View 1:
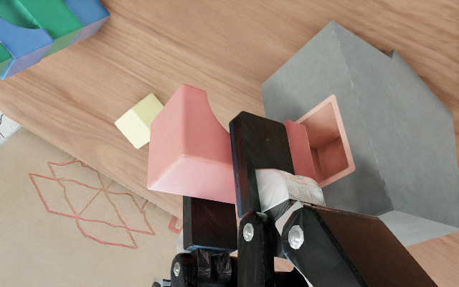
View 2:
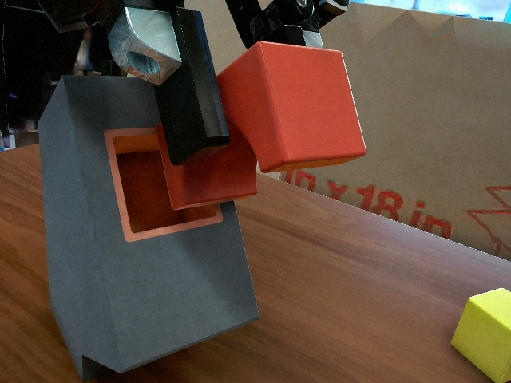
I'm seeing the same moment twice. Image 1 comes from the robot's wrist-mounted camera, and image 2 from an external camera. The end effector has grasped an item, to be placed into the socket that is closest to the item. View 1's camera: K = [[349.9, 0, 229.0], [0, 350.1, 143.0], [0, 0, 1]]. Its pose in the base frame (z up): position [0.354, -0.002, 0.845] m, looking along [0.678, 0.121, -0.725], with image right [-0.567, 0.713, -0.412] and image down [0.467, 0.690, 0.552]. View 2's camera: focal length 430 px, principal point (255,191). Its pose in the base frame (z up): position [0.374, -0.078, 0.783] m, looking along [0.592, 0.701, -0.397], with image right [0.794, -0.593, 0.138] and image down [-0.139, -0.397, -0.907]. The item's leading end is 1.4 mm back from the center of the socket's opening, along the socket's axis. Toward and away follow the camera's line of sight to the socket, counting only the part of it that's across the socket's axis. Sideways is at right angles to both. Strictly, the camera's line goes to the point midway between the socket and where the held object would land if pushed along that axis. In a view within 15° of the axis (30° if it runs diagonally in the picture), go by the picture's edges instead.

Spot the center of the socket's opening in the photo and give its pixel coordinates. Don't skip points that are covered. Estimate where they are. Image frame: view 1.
(310,150)
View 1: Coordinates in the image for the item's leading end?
(288,168)
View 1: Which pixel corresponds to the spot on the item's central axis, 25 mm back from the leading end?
(242,157)
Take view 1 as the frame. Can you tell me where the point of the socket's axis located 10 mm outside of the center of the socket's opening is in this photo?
(293,144)
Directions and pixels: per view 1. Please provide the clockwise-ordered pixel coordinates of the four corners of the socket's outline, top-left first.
(281,136), (331,100), (349,167), (291,197)
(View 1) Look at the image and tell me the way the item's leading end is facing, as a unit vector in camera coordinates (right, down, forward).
[0.83, 0.23, 0.51]
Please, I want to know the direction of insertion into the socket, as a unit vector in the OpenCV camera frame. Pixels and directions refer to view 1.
[0.82, 0.26, 0.51]
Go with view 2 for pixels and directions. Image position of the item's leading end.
(200,164)
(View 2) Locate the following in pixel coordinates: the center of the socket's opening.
(167,178)
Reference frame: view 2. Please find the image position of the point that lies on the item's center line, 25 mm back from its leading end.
(239,143)
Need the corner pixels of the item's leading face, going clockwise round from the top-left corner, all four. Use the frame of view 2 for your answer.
(154,125), (226,124), (242,200), (171,211)
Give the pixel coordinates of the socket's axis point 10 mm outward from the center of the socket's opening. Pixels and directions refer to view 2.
(179,172)
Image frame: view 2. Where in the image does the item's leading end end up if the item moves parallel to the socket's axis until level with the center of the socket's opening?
(198,165)
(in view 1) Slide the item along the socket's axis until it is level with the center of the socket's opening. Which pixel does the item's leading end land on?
(291,169)
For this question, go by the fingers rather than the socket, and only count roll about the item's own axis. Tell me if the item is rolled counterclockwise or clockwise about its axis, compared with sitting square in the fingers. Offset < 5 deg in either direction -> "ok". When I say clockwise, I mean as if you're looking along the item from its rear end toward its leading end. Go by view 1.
ok
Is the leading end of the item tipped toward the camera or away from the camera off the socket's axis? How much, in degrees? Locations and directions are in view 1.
0 deg
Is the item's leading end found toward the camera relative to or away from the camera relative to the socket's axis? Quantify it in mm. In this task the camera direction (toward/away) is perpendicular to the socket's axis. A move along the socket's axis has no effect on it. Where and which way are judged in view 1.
8 mm away
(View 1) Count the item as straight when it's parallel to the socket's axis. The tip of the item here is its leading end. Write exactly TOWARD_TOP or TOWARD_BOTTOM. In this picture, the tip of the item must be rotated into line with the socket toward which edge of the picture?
TOWARD_BOTTOM
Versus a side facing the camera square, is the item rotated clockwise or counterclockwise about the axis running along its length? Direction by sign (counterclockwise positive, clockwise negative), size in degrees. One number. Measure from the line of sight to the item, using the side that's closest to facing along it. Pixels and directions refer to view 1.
34
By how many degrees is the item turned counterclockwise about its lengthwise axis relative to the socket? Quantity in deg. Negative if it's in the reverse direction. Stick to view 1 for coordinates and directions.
-1
